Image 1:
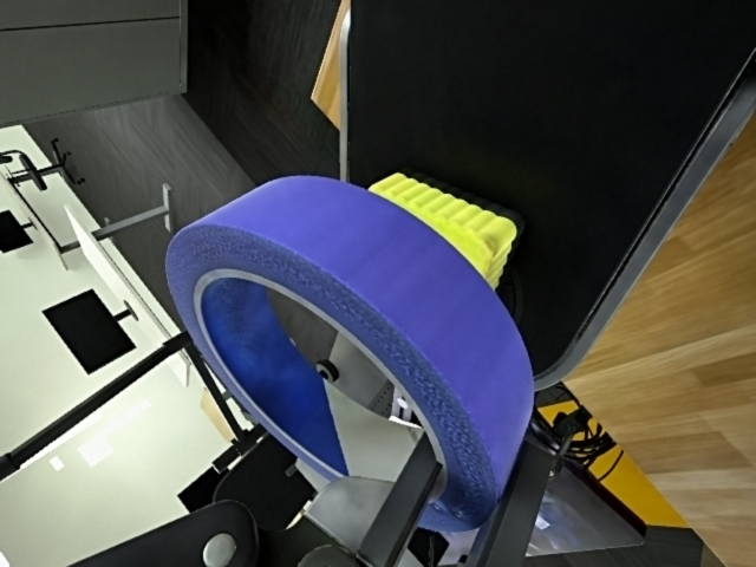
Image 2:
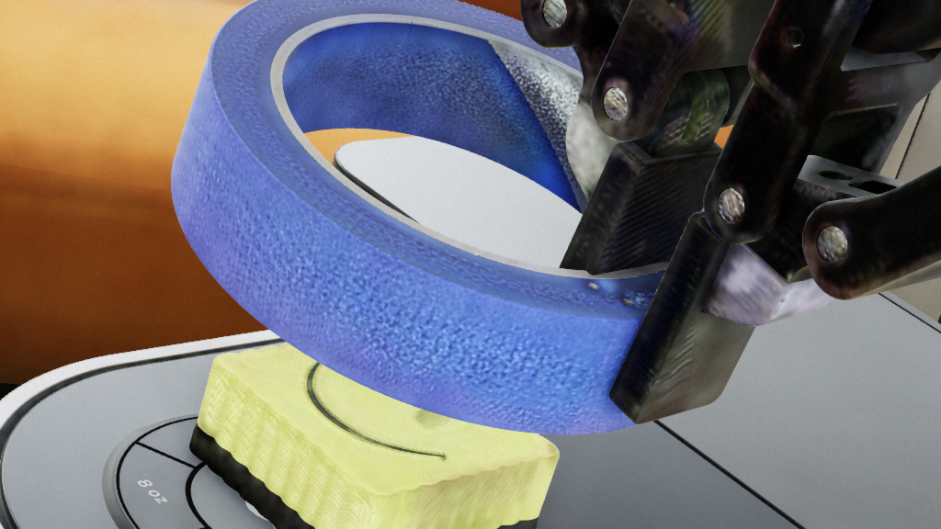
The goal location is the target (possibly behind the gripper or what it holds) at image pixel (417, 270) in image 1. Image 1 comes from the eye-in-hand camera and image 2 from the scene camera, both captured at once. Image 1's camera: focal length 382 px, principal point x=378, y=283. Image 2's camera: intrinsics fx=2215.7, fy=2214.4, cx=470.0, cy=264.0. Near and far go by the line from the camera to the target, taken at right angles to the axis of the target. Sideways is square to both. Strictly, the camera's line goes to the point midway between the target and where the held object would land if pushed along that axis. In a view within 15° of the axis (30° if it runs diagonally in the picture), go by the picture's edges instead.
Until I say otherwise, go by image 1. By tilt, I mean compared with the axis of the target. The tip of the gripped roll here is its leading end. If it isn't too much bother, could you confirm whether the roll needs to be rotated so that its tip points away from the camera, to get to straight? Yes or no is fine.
No

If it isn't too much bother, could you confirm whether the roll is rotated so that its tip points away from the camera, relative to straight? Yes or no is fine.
Yes

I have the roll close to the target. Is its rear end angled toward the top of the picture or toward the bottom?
Bottom

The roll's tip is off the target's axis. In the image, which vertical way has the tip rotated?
Up

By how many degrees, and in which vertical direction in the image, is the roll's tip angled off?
8° up

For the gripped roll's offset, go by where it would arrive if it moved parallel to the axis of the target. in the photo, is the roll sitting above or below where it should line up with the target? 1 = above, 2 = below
2

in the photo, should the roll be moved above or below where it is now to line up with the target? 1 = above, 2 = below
1
